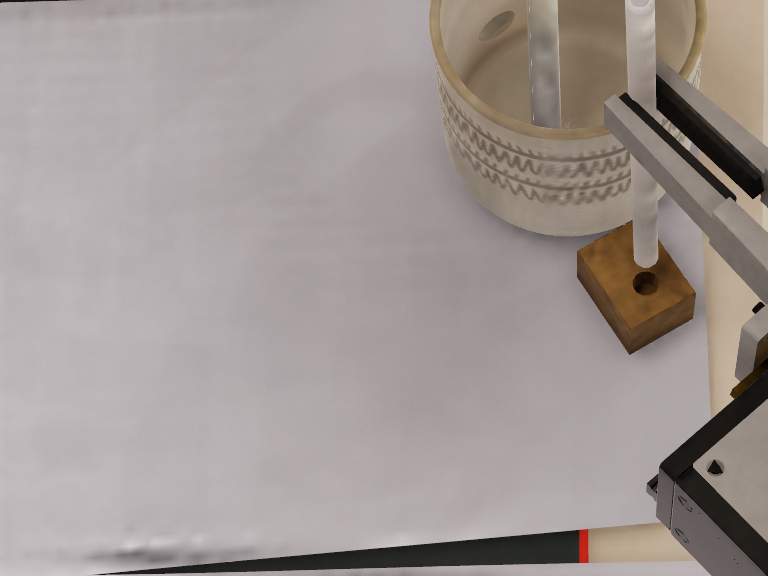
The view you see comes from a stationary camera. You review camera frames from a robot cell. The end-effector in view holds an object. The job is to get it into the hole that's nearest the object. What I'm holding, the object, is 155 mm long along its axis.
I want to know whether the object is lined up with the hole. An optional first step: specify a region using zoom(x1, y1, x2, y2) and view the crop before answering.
zoom(600, 230, 700, 330)
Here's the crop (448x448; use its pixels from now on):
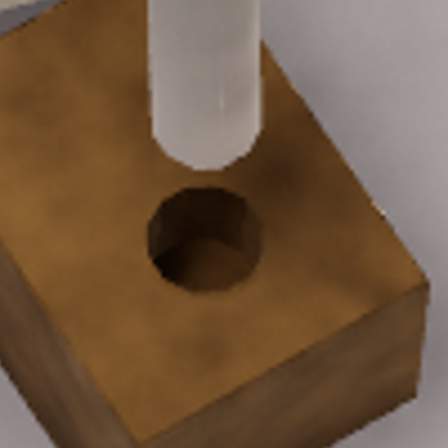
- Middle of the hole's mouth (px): (205, 239)
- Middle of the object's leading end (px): (206, 128)
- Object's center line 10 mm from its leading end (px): (204, 66)
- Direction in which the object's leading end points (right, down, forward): [0.11, 0.43, 0.90]
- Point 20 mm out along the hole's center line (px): (212, 130)
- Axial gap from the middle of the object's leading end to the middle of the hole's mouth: 14.2 mm
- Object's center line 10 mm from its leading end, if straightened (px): (210, 71)
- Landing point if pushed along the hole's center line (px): (201, 205)
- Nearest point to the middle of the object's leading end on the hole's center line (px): (210, 162)

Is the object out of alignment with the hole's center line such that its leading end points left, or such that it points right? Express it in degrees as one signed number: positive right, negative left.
2

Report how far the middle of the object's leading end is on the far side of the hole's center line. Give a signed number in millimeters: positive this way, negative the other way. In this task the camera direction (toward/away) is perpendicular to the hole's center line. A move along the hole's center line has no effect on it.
2.7

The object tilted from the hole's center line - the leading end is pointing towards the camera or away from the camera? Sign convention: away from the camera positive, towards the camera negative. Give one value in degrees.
-2

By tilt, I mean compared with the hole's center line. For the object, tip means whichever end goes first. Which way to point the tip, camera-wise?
Away from the camera.
